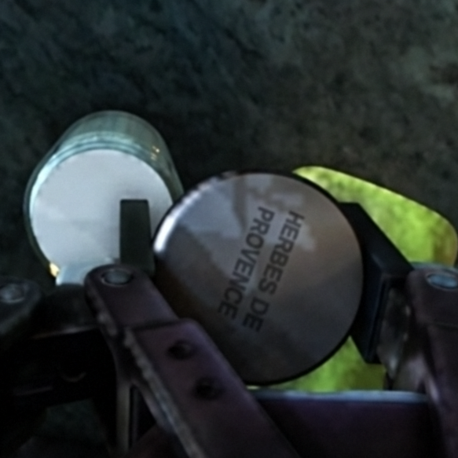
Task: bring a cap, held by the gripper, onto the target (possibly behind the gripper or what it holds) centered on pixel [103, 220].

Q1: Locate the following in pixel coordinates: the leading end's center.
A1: x=246, y=271

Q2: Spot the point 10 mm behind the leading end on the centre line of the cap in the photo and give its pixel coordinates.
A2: x=255, y=274

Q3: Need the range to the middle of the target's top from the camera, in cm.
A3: 18.0 cm

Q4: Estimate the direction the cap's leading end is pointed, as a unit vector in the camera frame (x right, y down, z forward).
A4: [0.02, -0.01, 1.00]

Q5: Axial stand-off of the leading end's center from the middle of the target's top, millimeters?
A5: Hard to tell when looking along the axis: probably 16 to 35 mm. A side view would help.

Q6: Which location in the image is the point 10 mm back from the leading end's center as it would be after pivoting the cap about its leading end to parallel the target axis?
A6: x=254, y=285

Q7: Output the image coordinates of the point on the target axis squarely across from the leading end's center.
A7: x=99, y=245

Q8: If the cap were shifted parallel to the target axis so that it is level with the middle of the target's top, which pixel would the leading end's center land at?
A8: x=230, y=242

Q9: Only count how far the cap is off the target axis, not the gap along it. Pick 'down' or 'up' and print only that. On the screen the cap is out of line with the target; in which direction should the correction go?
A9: up

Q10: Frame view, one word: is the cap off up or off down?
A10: down

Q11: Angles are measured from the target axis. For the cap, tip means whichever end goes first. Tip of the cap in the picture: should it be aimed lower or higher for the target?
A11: higher
